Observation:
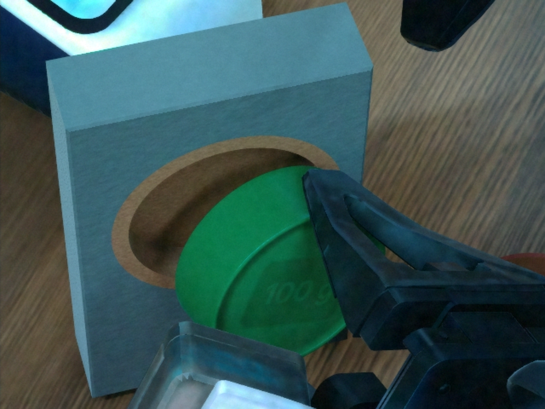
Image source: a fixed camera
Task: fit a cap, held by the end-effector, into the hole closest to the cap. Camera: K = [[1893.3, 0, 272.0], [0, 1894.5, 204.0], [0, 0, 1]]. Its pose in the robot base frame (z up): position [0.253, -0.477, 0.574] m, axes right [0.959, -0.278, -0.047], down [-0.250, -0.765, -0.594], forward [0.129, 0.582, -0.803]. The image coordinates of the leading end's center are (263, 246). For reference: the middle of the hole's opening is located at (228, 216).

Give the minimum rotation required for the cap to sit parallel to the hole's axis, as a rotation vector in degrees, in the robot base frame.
[6, 0, -15]

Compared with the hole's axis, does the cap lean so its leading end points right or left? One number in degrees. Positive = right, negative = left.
-16

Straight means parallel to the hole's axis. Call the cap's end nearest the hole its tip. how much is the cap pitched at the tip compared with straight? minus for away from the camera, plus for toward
-4°

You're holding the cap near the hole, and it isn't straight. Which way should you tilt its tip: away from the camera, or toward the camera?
toward

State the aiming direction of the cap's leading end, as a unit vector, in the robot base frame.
[-0.26, 0.96, -0.11]

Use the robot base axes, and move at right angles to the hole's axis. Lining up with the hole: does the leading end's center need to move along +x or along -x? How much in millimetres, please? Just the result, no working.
8.2 mm -x

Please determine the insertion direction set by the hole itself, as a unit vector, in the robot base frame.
[0.00, 1.00, 0.00]

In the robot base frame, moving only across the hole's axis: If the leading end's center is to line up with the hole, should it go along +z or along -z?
+z

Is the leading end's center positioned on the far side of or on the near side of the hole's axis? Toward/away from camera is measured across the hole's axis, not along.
Far side

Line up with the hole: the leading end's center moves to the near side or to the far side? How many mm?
6.5 mm to the near side

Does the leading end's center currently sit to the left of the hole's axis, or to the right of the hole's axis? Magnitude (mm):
7.4 mm right

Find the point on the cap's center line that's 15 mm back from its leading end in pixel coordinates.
(286, 275)

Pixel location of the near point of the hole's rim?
(207, 157)

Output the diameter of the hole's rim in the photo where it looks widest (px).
205

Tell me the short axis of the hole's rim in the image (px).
119

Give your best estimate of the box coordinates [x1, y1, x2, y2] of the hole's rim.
[128, 148, 327, 279]

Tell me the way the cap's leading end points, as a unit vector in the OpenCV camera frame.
[-0.51, -0.60, 0.61]

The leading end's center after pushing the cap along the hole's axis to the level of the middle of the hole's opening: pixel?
(253, 219)

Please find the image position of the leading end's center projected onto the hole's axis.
(238, 243)
